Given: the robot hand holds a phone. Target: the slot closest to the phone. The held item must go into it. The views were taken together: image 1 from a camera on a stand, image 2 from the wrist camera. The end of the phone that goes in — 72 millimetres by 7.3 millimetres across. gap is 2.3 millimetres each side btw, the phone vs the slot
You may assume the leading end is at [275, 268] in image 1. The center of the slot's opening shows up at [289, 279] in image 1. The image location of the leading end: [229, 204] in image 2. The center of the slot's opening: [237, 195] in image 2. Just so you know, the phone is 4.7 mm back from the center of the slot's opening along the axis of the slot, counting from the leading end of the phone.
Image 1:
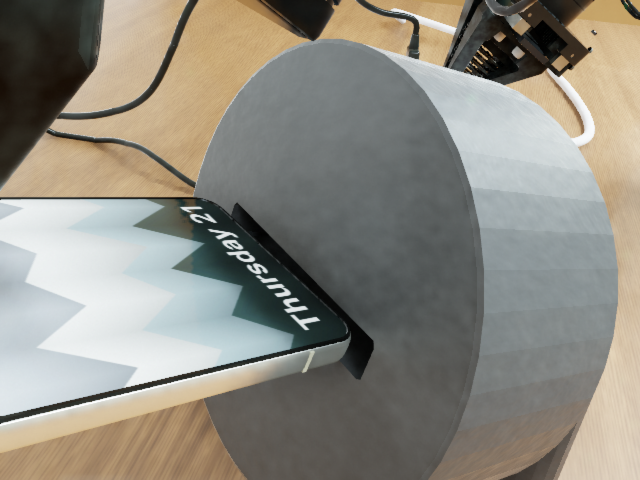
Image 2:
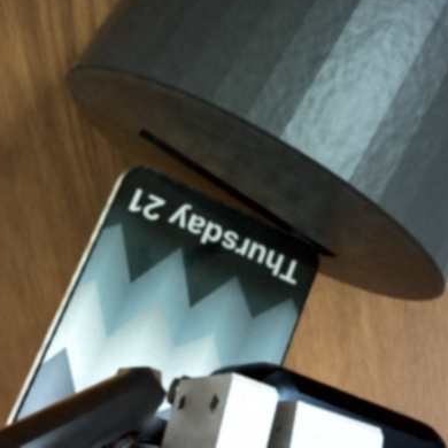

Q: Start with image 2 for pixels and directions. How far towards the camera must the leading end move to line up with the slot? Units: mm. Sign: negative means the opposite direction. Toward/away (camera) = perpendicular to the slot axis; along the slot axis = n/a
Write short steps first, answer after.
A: Image 2: leading end at [229, 204], slot at [237, 195]
Image 1: leading end at [275, 268], slot at [289, 279]
Let g be the gap along the axis, d the offset away from image 2's camera, and s the offset to the right in image 2
s ≈ -0.7 mm
In image 2 it looks 3.9 mm out along the axis: 0.98 g + 0.22 d = 3.9
In image 1 it looks -3.1 mm across the axis (down is positive): 0.94 d + 0.35 s = -3.1
Solving: g = 4.7 mm, d = -3.0 mm
Answer: -3.0
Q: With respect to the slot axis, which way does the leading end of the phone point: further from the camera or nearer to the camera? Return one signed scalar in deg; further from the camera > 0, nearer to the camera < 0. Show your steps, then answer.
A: If it were straight, the phone would be seen about 79° from end-on
It's seen about 81° from end-on
Its tail end leans 81 - 79 = 2° further from the camera, so its leading end points nearer to the camera
Answer: -2
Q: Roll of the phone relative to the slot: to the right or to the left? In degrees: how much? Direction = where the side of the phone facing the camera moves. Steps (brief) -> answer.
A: Across its leading end, its midline runs from [138, 161] to [315, 245]
Matched to the slot, that would run from [138, 162] to [316, 245]
So it's rolled about 2° to the right
Answer: Right, 2 deg
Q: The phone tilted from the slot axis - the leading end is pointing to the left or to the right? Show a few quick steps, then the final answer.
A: Leading end at [229, 204]
50 mm back along its center line: [168, 353]
If it were straight, that would be at [147, 343]
The difference has a component of 22.6 px to the right
At about 3.29 px/mm, that's 22.6 / 3.29 = 6.9 mm
Its tail end leans asin(6.9 / 50) = 8° that way, so its leading end points to the left
Answer: Left
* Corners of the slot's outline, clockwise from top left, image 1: [235, 200], [376, 343], [359, 382], [225, 232]
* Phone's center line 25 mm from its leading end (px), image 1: [201, 276]
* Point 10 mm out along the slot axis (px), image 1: [259, 280]
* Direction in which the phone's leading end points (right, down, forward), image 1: [0.70, -0.05, 0.71]
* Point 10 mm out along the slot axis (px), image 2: [222, 221]
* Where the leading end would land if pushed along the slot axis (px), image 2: [236, 192]
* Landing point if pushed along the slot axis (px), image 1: [289, 268]
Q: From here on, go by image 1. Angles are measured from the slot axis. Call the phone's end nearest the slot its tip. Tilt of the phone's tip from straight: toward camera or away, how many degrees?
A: Away, 7°
